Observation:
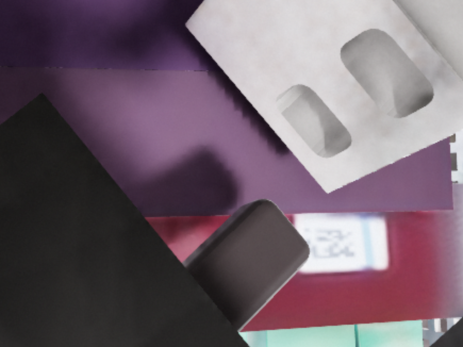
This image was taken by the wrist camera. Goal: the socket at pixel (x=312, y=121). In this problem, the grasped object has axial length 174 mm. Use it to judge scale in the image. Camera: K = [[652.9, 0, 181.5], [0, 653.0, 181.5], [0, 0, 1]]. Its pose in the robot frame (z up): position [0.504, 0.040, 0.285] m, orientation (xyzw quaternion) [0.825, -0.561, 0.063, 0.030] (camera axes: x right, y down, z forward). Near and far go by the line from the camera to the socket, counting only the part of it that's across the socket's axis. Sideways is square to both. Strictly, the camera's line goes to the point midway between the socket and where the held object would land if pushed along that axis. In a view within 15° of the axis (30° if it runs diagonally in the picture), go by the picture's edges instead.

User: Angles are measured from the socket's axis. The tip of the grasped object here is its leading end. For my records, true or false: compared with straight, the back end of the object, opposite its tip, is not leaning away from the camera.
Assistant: False

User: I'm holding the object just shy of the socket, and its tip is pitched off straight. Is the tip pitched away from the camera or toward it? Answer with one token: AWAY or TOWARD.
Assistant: TOWARD

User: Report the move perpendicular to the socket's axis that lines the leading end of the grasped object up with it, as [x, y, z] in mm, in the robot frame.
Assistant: [13.0, 13.4, 12.0]
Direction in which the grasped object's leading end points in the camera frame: [0.68, -0.57, 0.46]

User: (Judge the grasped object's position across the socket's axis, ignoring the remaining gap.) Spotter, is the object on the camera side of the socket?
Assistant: No

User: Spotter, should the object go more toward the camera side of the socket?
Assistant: Yes

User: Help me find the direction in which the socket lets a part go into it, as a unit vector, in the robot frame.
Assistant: [0.81, -0.44, -0.38]

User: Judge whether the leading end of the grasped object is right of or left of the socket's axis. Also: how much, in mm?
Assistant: 14.8 mm right
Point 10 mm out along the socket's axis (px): [293, 139]

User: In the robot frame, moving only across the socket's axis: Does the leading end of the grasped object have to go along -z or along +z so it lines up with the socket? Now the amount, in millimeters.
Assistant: 12.0 mm +z
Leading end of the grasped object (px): [281, 225]
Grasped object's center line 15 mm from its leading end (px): [250, 256]
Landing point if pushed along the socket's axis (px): [323, 180]
